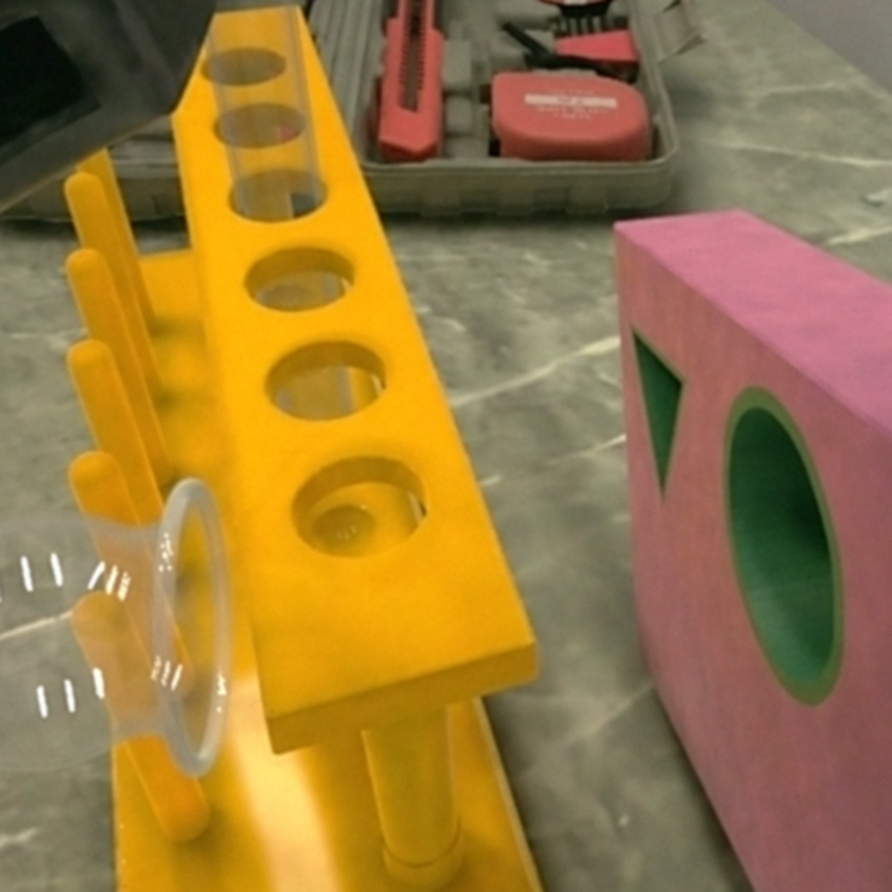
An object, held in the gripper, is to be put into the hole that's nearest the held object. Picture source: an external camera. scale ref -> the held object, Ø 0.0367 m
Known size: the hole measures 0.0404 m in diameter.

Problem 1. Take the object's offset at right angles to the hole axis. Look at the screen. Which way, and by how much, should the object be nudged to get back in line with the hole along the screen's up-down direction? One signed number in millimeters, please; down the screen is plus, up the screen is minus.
+2.8 mm
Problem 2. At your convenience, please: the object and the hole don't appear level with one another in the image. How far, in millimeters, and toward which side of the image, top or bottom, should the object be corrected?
Toward the bottom, 2.8 mm
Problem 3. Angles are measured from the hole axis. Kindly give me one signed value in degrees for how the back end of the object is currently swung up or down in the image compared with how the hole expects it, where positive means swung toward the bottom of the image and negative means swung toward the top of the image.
-5°
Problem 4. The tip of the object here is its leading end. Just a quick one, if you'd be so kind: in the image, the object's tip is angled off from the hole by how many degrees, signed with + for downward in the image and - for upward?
+5°
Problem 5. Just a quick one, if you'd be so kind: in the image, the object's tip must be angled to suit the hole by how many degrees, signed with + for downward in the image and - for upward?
-5°
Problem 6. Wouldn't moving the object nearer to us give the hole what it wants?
No
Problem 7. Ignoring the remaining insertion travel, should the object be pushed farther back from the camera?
Yes.
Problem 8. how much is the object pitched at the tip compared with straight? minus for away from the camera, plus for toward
+3°
